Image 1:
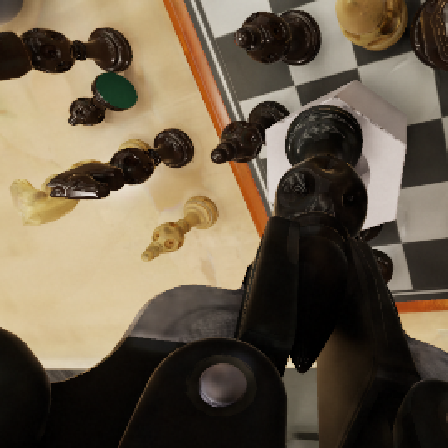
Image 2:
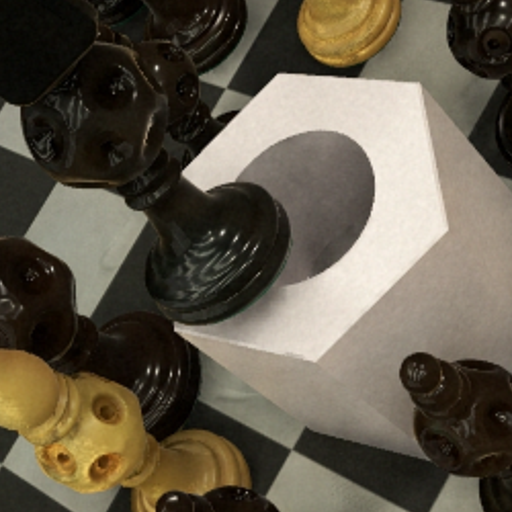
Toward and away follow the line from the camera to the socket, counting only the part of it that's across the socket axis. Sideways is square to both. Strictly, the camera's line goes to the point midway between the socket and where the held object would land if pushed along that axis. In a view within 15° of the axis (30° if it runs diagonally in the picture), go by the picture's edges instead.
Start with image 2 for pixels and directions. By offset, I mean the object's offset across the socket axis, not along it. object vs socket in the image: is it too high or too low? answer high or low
low
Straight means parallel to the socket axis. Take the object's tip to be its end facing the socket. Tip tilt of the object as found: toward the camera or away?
As found, the tip is tilted 11.3° toward the camera.
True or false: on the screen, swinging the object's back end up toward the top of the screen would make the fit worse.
True
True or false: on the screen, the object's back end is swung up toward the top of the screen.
True
